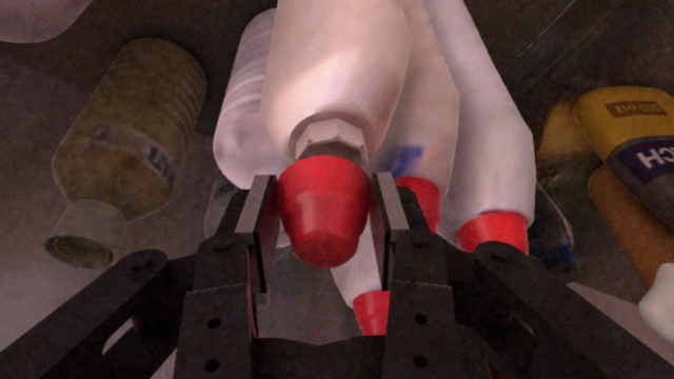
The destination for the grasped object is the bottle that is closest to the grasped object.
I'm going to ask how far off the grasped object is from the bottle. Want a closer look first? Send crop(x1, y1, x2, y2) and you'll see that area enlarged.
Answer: crop(240, 110, 450, 320)
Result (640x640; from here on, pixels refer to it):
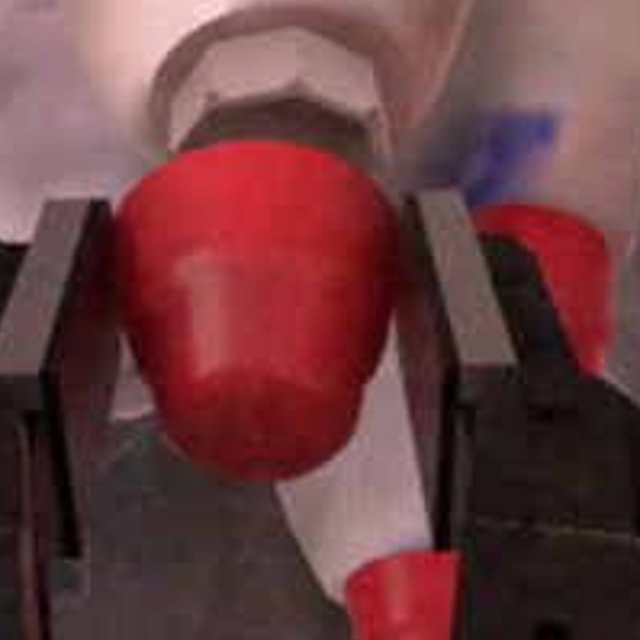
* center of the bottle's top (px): (282, 170)
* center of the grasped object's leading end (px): (256, 248)
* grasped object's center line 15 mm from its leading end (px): (257, 341)
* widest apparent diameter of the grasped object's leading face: 293 px
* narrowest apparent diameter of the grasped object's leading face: 211 px
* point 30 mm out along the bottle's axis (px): (287, 360)
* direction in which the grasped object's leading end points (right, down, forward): [-0.03, -0.69, 0.73]
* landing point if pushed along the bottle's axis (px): (256, 169)
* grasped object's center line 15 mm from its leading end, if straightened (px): (256, 348)
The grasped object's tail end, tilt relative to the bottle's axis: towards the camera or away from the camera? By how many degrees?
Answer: 5° towards
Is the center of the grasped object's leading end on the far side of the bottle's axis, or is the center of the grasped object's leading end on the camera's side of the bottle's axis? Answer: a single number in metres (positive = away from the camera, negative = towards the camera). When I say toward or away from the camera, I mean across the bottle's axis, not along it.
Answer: 0.000
